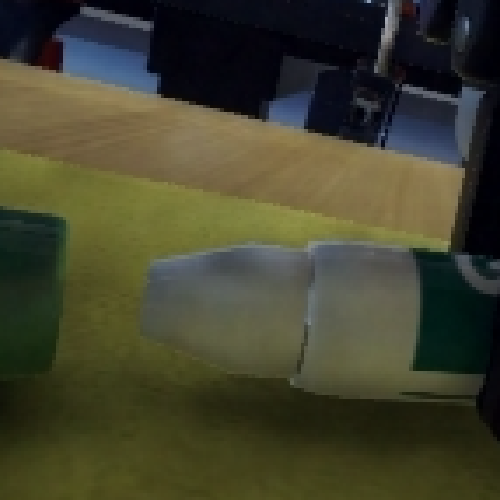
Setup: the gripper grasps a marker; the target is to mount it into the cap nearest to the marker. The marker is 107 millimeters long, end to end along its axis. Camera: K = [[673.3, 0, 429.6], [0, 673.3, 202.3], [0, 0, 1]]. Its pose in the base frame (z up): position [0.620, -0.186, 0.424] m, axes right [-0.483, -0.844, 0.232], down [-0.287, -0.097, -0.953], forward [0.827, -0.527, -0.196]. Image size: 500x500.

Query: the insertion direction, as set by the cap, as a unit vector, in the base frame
[0.00, 1.00, 0.01]
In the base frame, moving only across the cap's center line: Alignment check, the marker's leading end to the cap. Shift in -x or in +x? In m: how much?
0.0020 m +x
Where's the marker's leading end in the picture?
(146, 298)
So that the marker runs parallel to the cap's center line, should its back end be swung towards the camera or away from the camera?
away
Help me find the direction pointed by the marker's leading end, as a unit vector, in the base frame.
[0.25, 0.97, -0.03]
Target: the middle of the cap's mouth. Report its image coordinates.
(57, 294)
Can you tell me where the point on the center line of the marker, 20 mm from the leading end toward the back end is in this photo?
(331, 316)
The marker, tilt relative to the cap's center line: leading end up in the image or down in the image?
up
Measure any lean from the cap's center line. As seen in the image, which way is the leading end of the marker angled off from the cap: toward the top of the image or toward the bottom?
top
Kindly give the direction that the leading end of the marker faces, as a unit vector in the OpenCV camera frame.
[-0.94, -0.14, -0.30]
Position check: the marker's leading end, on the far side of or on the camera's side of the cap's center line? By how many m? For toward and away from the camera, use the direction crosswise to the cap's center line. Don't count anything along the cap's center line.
Can't tell exactly from this view: probably between 0.0130 m to the camera's side and 0.0080 m to the far side. A closer look or another angle would help.
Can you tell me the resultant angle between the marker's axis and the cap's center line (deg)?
15
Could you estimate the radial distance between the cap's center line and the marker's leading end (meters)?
0.0021
